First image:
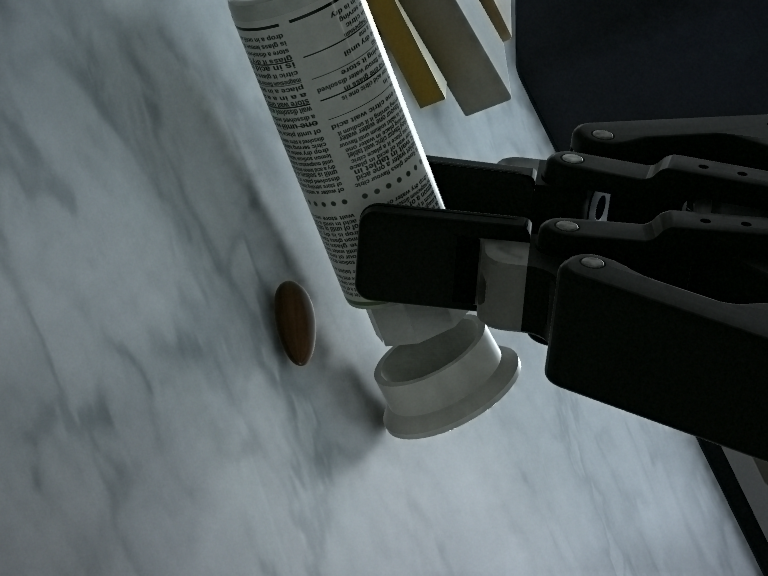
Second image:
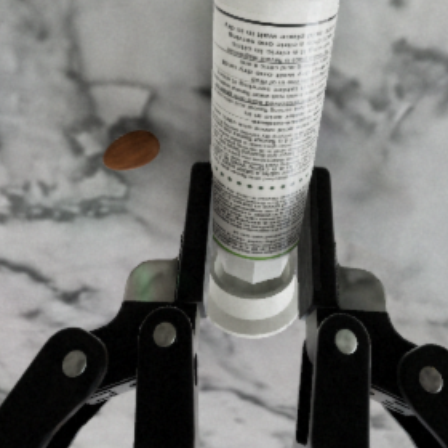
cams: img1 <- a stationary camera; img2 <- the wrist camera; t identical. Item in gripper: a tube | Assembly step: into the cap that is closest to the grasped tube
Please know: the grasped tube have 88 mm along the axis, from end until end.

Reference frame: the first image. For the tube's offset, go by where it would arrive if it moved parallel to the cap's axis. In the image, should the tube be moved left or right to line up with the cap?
Left
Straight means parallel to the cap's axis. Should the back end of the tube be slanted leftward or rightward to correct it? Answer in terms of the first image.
It should be slanted leftward.
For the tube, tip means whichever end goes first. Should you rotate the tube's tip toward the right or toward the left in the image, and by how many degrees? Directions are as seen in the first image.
Toward the right, 6°
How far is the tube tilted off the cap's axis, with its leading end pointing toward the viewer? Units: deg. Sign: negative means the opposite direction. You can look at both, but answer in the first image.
0
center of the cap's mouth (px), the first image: [429, 350]
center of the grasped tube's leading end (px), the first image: [424, 320]
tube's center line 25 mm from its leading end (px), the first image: [386, 226]
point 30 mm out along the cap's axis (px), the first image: [371, 243]
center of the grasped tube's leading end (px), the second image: [253, 253]
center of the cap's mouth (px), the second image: [252, 265]
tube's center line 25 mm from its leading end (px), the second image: [258, 193]
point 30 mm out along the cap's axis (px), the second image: [255, 189]
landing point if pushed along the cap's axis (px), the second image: [252, 270]
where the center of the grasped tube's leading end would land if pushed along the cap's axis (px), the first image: [437, 346]
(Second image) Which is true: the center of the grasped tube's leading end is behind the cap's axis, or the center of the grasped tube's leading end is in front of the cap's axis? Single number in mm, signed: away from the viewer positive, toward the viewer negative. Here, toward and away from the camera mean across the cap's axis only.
-2.2
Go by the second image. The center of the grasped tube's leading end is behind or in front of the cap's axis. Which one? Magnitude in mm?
2.2 mm in front
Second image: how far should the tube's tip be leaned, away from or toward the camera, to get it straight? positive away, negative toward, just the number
-6°
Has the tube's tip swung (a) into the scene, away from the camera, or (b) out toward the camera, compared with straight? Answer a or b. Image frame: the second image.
a
